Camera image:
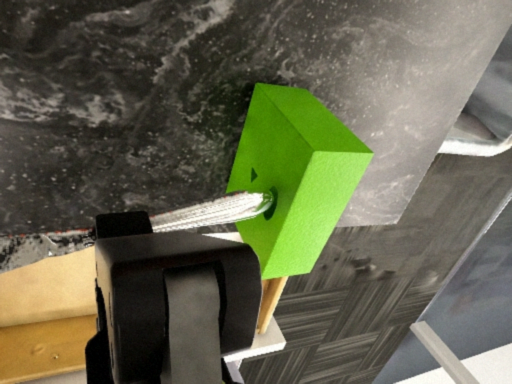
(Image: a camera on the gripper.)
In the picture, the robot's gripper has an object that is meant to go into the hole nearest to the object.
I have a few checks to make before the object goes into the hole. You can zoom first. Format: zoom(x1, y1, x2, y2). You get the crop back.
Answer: zoom(170, 100, 350, 280)
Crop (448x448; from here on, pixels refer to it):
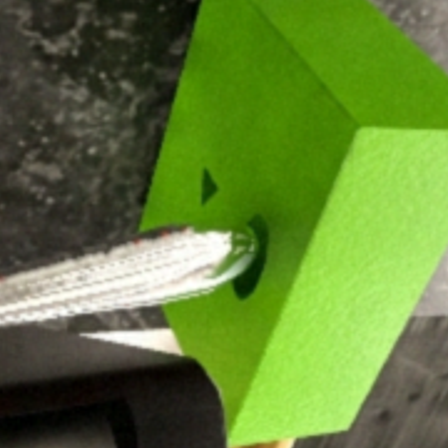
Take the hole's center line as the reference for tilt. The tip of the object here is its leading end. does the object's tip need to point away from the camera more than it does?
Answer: no
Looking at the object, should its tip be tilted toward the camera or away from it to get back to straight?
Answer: toward
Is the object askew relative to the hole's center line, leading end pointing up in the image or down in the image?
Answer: up
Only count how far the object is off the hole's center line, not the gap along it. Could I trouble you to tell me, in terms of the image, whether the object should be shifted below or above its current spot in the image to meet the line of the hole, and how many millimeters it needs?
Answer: Below, 2.7 mm
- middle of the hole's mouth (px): (249,258)
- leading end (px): (254,246)
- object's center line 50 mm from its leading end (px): (65,281)
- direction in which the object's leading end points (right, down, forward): [0.81, -0.13, 0.57]
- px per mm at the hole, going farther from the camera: 1.9
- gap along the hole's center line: 0.5 mm
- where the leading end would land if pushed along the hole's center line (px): (255,246)
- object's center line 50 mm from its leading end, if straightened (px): (50,253)
